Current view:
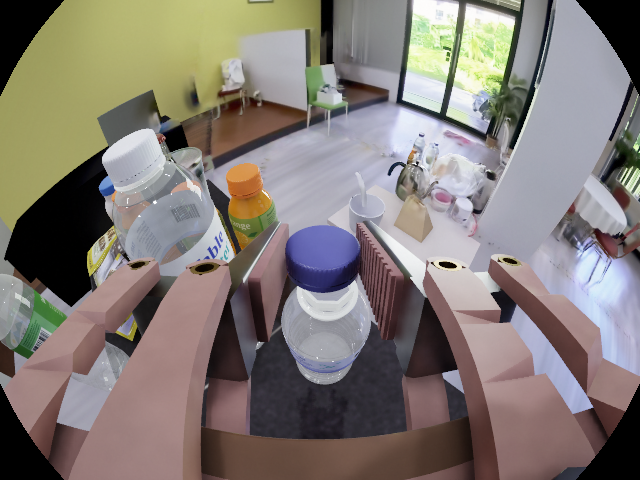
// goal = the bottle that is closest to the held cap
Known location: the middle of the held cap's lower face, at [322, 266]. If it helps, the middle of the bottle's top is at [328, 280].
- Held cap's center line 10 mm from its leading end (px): [322, 247]
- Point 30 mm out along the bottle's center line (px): [329, 238]
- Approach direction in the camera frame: [0.01, 0.65, 0.76]
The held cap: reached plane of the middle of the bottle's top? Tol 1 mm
No
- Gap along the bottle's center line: 11.7 mm
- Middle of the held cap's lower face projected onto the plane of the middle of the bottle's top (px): [322, 280]
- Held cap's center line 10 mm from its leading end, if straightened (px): [322, 251]
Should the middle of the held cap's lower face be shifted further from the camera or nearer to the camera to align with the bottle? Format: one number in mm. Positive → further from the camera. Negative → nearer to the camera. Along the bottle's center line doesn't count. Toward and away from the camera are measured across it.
-0.1
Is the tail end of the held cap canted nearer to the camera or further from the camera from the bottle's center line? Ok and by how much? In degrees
14 deg further
